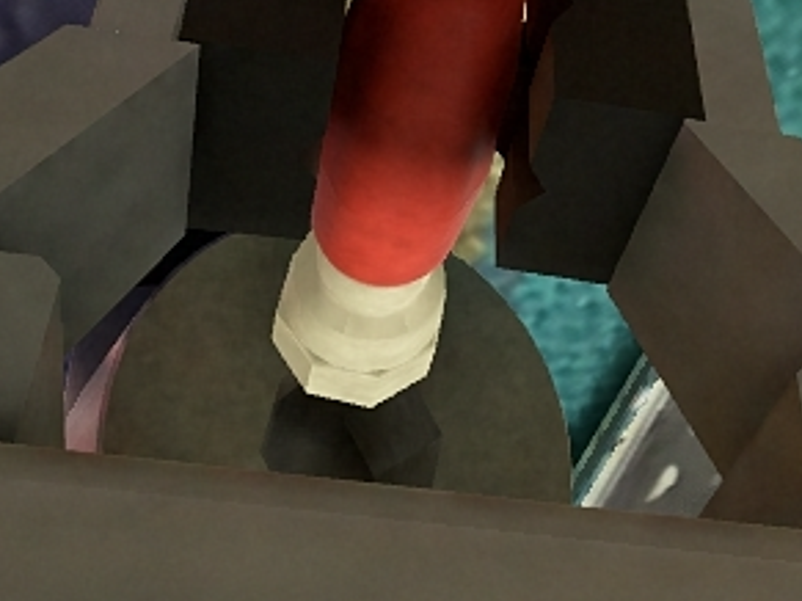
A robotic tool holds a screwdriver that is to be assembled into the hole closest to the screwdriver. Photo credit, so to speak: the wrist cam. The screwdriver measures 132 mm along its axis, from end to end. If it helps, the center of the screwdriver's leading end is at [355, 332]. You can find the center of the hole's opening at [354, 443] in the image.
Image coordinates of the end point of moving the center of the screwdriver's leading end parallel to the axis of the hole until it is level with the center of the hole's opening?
[326, 356]
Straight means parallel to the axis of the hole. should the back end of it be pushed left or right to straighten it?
right
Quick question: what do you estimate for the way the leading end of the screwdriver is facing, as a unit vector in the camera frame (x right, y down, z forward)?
[-0.20, 0.64, 0.74]
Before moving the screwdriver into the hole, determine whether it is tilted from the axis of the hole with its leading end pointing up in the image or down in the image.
Down
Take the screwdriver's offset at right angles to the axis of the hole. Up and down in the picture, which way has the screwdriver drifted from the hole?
Up
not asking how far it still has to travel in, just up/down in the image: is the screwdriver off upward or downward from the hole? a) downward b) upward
b
